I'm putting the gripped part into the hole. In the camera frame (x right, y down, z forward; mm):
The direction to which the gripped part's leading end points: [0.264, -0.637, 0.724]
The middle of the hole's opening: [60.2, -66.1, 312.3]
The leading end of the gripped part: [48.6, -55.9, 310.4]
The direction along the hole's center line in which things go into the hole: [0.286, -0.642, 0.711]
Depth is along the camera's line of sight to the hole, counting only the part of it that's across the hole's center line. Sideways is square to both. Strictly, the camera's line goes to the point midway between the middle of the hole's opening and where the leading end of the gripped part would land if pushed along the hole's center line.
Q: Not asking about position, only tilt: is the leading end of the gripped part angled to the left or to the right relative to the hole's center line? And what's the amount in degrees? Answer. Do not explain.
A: left, 1°

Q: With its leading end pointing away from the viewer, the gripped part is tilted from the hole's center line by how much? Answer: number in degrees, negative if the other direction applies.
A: 1

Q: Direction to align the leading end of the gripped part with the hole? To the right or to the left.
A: right

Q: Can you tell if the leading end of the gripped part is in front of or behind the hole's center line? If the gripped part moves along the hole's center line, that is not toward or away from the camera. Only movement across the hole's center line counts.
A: behind
